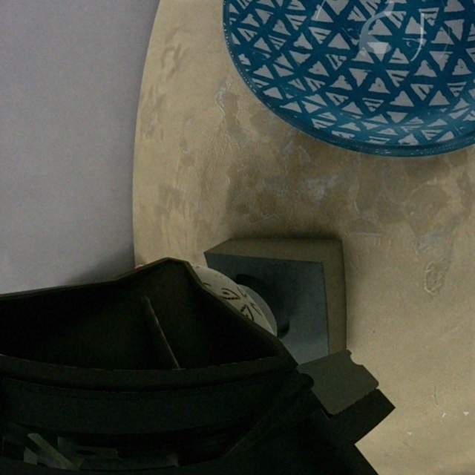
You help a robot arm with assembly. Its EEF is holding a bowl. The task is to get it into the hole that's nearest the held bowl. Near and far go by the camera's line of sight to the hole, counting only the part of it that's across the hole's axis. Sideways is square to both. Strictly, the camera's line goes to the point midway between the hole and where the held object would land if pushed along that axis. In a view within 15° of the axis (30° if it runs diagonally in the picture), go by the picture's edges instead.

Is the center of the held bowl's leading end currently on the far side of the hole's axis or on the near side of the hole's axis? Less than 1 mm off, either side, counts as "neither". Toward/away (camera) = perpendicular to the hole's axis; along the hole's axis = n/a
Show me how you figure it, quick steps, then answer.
Leading end at (250, 315), hole at (254, 309)
Gap along the axis ≈ 10.3 mm
Pushed straight in, it lands at (259, 307)
Its miss has a component of 5.3 px to the near side
Scale that way ≈ 0.79 px/mm
Offset = 5.3 / 0.79 = 6.7 mm
=> Near side

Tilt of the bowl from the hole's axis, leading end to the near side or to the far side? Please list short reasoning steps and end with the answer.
If it were straight, the bowl would be seen about 57° from end-on
It's seen about 59° from end-on
Its rear end leans 59 - 57 = 2° to the far side, so its leading end points to the near side
=> Near side

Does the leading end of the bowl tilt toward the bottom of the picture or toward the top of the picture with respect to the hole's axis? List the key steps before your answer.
Leading end at (250, 315)
10 mm back along its center line: (240, 322)
If it were straight, that would be at (241, 323)
The difference has a component of 1.4 px toward the top of the picture
At about 1.48 px/mm, that's 1.4 / 1.48 = 0.9 mm
Its rear end leans asin(0.9 / 10) = 5° that way, so its leading end points toward the bottom of the picture
=> Down

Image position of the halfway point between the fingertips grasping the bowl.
(155, 269)

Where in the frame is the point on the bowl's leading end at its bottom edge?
(272, 342)

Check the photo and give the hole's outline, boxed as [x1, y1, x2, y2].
[225, 274, 289, 340]

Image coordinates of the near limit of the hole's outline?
(274, 291)

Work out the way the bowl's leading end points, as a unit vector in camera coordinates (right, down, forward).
[0.73, -0.30, 0.61]

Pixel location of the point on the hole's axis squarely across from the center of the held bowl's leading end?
(245, 317)

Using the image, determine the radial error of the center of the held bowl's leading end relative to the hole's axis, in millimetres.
6.9 mm
